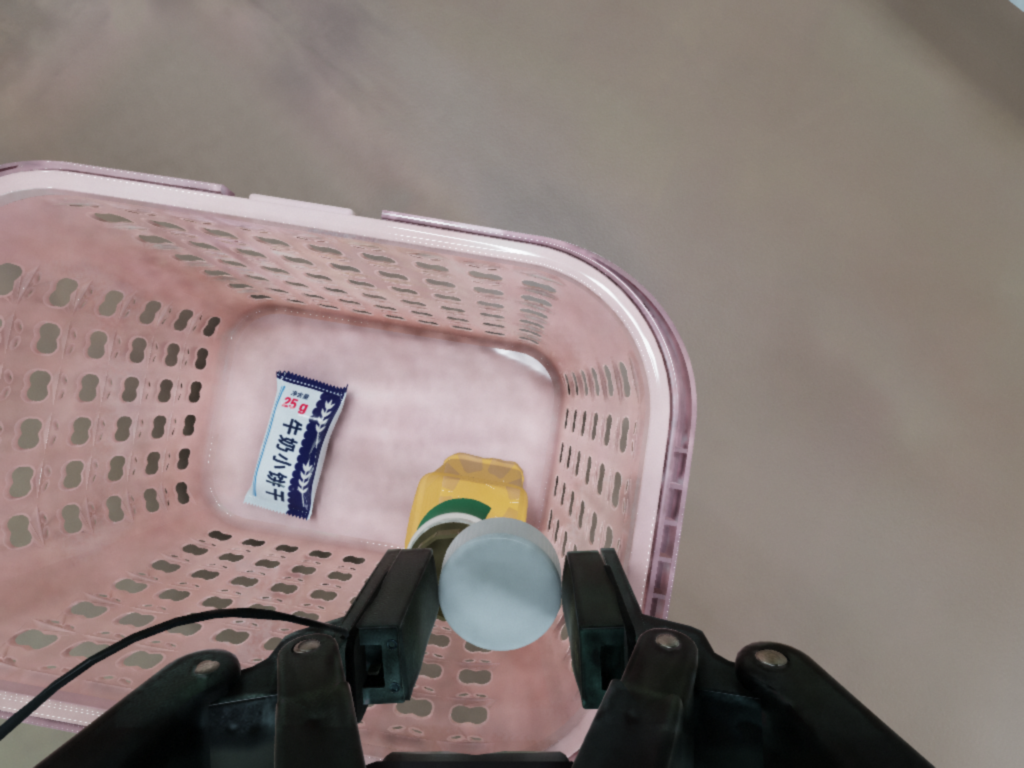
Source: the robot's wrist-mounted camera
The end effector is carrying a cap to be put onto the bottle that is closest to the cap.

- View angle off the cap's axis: 28°
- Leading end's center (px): x=501, y=573
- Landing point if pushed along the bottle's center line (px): x=503, y=549
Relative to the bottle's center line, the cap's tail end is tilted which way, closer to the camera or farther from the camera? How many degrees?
8° farther
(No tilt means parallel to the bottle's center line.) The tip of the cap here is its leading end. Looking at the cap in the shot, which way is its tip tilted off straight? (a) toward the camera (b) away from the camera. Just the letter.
a
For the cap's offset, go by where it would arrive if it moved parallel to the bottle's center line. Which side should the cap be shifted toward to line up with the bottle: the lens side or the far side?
the far side
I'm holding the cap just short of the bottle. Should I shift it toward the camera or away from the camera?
I should shift it away from the camera.
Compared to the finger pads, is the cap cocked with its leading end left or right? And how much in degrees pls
0°
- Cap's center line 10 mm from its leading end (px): x=500, y=589
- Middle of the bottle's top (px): x=450, y=577
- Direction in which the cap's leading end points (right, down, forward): [0.02, -0.12, 0.99]
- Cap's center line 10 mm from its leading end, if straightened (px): x=500, y=585
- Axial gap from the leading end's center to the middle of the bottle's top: 26.6 mm
